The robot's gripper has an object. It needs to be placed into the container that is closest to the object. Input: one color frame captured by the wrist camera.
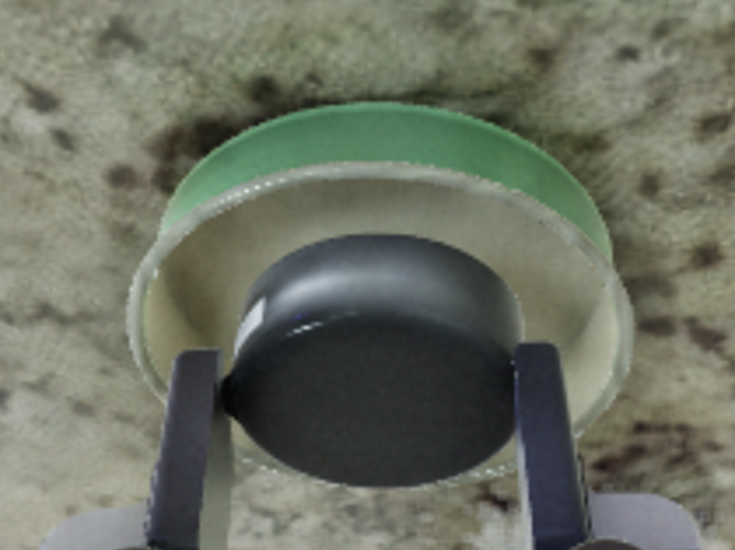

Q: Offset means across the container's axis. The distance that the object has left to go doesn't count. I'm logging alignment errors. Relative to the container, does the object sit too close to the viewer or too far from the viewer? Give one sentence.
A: It sits too close to the viewer.
